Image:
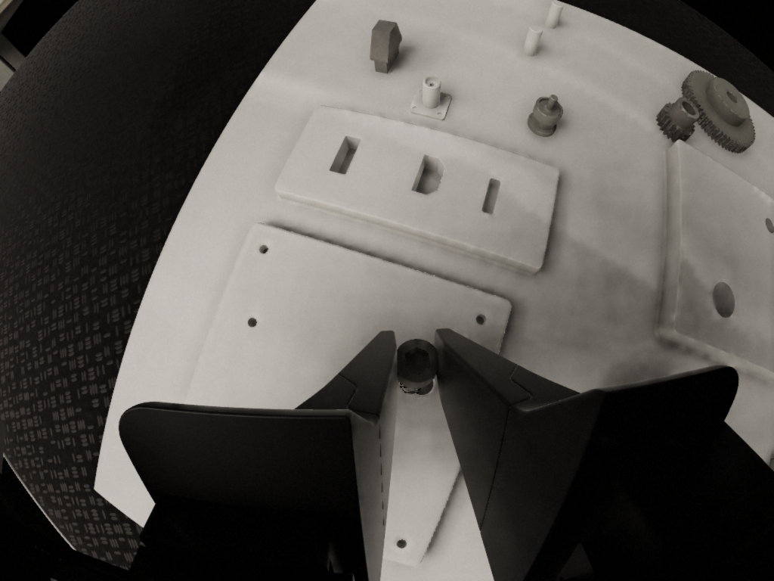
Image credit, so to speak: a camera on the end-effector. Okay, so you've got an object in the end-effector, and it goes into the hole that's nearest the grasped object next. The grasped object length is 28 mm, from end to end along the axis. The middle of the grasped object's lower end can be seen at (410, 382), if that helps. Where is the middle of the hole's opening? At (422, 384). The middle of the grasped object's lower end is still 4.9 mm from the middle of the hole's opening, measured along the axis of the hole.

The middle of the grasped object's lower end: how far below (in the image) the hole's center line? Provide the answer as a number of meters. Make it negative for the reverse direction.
-0.0006
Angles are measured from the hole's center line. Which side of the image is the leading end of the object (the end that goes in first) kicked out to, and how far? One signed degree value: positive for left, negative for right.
4°
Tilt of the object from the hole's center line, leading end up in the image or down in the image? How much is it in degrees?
down, 14°
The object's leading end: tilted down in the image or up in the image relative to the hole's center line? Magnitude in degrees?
down, 14°
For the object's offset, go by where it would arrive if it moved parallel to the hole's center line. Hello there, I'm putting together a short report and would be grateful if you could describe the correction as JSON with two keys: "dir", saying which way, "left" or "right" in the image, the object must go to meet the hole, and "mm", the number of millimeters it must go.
{"dir": "right", "mm": 4.4}
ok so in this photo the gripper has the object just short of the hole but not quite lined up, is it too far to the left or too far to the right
too far to the left
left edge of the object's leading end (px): (398, 382)
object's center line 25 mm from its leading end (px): (416, 363)
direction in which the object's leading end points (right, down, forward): [-0.01, 0.45, 0.89]
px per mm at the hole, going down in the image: 2.8
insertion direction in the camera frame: [0.06, 0.23, 0.97]
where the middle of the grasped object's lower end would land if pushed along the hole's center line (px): (410, 382)
